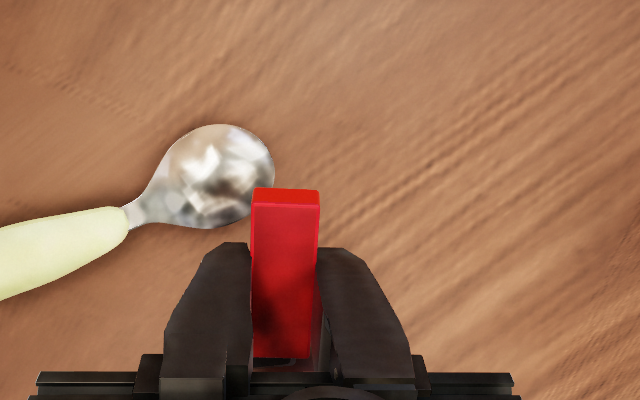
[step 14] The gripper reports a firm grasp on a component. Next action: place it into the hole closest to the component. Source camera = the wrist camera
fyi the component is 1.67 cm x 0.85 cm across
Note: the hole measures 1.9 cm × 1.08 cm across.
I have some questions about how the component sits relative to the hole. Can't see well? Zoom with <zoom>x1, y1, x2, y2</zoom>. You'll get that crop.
<zoom>90, 130, 360, 400</zoom>
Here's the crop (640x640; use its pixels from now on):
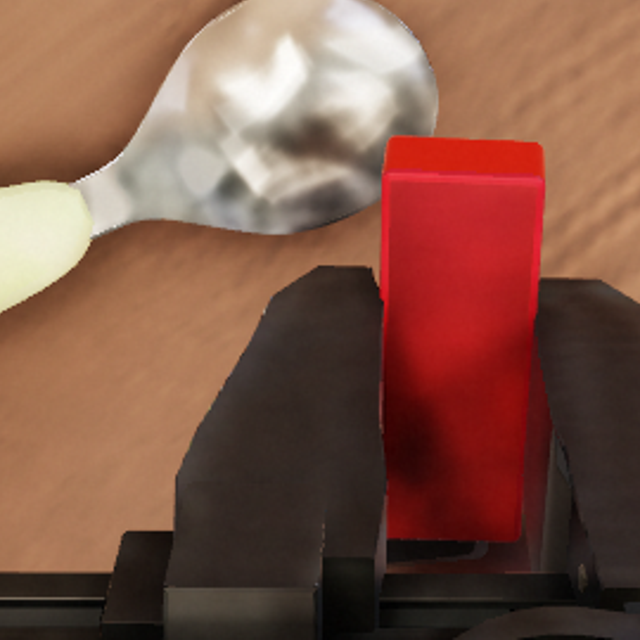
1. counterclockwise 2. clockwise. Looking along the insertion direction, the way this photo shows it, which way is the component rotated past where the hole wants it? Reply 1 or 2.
1
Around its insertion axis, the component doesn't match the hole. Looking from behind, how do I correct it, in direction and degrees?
Clockwise by 4°
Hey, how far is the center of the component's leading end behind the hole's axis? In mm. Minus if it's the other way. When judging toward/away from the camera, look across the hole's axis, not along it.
-3
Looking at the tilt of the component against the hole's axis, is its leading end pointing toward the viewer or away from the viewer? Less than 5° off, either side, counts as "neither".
Away
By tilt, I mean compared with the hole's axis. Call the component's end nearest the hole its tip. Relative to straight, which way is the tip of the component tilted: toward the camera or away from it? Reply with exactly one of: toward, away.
away
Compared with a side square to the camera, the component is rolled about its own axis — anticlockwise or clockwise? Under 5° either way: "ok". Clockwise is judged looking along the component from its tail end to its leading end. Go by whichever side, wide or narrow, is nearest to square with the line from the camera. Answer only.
ok
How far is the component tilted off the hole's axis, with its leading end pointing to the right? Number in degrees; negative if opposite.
-12
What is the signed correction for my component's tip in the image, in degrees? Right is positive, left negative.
12°
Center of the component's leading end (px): (449, 518)
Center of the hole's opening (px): (400, 534)
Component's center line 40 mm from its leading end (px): (462, 229)
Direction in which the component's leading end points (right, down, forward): [-0.07, 0.87, 0.49]
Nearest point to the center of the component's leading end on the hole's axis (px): (396, 515)
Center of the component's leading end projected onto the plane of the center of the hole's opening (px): (453, 536)
